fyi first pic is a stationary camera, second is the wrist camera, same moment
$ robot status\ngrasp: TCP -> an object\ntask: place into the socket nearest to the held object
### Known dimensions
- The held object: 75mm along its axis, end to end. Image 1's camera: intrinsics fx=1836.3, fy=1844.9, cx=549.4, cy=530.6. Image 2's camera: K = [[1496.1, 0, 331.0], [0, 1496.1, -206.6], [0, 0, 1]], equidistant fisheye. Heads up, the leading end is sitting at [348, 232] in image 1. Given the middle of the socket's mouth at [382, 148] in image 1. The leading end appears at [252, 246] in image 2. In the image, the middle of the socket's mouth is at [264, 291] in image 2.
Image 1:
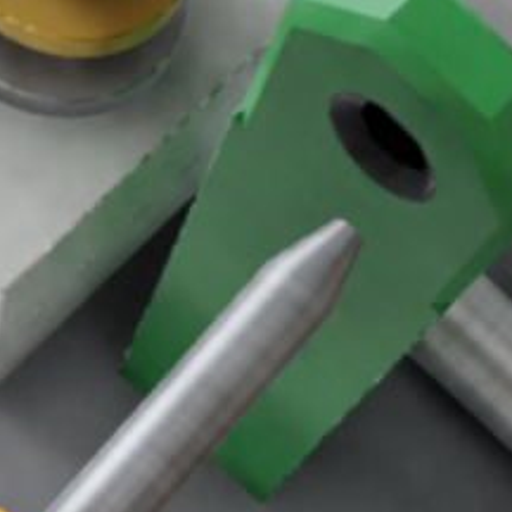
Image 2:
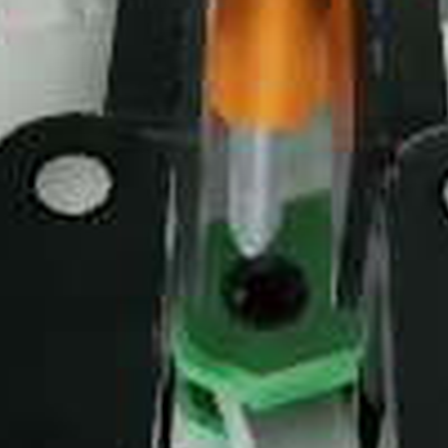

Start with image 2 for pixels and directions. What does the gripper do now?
Swing the object's tail end 3° toward the viewer, pivoting on its leading end. Shift the object 1.8 mm to the right and 2.2 mm toward the viewer. Then push it straight in.
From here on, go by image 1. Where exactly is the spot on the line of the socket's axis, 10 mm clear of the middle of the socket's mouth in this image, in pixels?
[296, 233]
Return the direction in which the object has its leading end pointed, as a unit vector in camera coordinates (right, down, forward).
[0.57, -0.75, 0.34]
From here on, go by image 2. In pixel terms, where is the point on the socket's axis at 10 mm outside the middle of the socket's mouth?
[267, 253]
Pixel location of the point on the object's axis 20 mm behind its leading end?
[258, 149]
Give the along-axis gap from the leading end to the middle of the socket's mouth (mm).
7.4 mm
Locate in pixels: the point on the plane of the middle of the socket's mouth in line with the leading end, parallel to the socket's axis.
[250, 274]
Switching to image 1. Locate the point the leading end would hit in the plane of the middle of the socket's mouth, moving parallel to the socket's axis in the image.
[411, 169]
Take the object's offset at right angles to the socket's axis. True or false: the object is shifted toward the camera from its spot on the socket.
True
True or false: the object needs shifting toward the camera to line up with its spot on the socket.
False
